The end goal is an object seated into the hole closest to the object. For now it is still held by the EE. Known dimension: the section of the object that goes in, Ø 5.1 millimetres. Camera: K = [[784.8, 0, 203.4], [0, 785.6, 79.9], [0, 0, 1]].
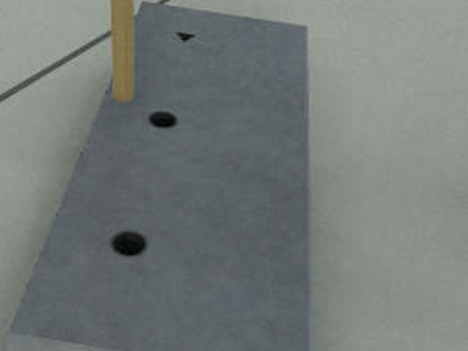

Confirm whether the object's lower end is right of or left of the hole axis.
Left
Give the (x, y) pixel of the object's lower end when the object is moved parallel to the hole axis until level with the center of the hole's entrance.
(121, 131)
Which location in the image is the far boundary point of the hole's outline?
(163, 112)
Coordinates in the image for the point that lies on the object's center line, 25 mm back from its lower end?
(122, 10)
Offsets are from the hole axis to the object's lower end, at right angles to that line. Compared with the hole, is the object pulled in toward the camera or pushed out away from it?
Pulled in
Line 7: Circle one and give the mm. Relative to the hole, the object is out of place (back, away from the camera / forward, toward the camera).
Forward, toward the camera, 6.7 mm
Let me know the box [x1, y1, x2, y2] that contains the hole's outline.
[149, 112, 175, 127]
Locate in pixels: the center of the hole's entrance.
(162, 119)
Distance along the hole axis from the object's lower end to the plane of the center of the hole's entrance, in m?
0.0104 m
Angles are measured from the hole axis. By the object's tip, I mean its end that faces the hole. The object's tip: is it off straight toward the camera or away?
Away, by 8°.
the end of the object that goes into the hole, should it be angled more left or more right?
left
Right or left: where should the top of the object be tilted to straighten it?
right
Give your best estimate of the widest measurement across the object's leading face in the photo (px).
21 px
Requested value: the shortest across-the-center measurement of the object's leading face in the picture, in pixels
14 px
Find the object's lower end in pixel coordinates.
(123, 96)
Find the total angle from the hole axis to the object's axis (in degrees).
8 deg
